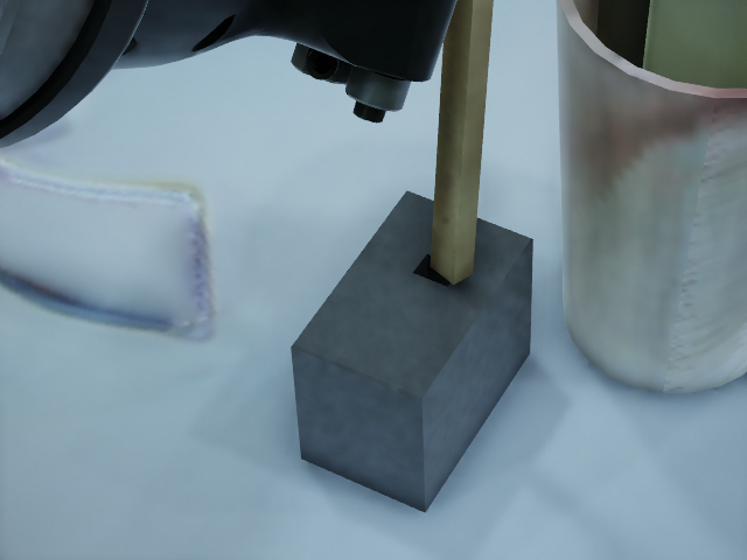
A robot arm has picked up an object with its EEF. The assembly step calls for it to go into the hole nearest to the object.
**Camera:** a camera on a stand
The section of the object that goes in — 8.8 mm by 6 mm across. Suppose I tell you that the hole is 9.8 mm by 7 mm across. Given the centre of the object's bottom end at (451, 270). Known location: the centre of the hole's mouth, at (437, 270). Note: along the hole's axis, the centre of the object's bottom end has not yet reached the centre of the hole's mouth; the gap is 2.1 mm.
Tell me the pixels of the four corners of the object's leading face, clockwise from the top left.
(430, 266), (448, 255), (472, 274), (454, 286)
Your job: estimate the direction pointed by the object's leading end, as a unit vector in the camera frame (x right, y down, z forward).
[-0.02, 0.70, 0.71]
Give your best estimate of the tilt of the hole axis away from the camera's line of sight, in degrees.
41 degrees
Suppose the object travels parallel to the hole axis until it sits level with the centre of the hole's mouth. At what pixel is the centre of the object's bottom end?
(451, 276)
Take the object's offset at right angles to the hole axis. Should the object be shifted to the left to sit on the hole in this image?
Yes
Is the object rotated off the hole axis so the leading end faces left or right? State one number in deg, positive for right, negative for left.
-3
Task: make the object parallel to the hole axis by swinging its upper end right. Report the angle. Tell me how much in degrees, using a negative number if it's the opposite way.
-3
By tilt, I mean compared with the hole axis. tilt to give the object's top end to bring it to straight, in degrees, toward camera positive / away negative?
+4°
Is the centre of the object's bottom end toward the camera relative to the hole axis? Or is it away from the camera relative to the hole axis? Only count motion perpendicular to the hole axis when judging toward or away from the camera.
toward
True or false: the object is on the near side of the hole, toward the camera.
True
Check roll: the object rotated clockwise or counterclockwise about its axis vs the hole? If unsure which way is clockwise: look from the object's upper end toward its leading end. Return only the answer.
clockwise
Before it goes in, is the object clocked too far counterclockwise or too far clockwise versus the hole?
clockwise
